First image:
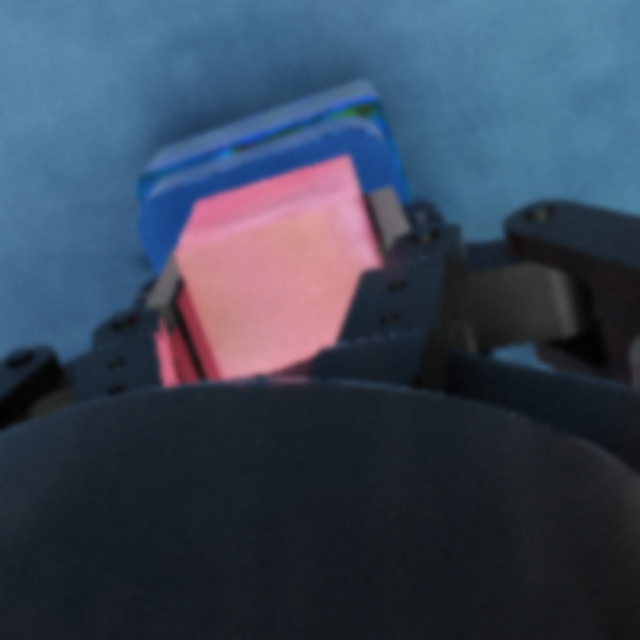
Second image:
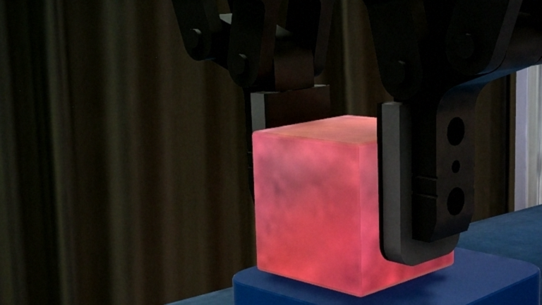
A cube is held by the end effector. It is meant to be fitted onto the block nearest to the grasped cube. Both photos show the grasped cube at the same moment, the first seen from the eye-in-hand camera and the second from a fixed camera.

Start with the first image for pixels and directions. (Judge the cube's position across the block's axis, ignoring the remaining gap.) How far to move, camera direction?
8.8 mm away from the camera.

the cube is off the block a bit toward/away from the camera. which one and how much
toward, 8.8 mm

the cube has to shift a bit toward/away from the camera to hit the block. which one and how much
away, 8.8 mm

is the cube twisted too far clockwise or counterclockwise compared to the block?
clockwise
